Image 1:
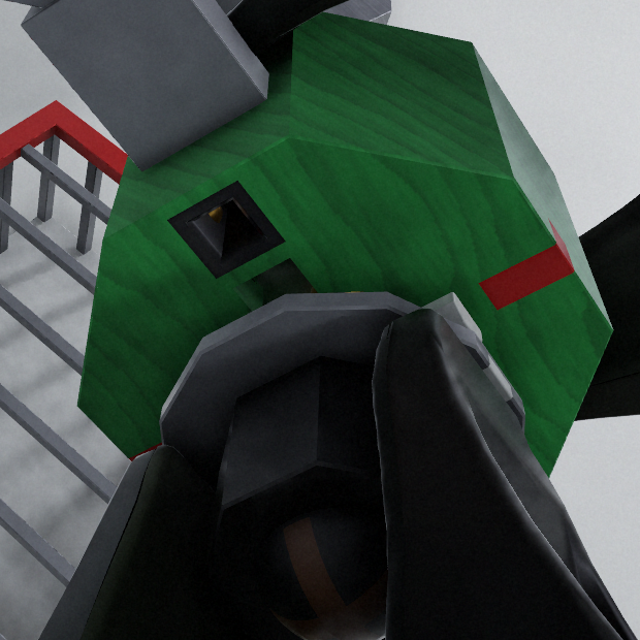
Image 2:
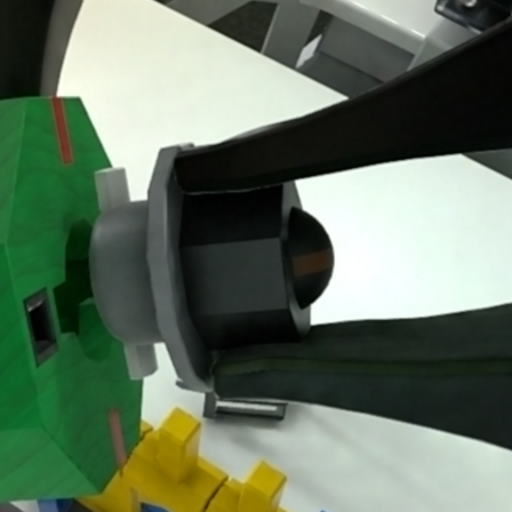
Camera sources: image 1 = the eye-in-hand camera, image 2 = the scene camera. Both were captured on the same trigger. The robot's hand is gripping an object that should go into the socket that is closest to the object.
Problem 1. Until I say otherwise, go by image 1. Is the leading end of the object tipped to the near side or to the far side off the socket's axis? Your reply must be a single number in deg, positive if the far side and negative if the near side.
3
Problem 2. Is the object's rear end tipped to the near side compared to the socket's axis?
yes
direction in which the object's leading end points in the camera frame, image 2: [-0.98, 0.06, 0.19]
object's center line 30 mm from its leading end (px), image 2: x=286, y=259
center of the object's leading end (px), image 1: x=343, y=367
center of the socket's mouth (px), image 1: x=340, y=368
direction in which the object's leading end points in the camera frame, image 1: [0.03, -0.42, 0.91]
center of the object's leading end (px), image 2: x=113, y=276
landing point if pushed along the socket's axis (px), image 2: x=80, y=279
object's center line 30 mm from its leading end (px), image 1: x=341, y=557
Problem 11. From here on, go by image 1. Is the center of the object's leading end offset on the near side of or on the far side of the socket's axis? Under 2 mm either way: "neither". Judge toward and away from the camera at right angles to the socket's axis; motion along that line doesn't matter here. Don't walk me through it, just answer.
near side
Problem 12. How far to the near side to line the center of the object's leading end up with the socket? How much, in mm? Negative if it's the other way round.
-5.2
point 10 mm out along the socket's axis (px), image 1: x=342, y=423
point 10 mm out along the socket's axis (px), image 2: x=145, y=286
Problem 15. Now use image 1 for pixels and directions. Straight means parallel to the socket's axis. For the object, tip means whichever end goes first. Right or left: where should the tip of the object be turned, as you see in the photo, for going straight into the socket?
left
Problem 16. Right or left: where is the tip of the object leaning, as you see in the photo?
right
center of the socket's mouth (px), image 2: x=90, y=291
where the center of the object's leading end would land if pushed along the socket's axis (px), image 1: x=342, y=337
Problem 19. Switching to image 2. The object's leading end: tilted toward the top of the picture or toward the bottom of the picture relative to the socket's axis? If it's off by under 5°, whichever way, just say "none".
none
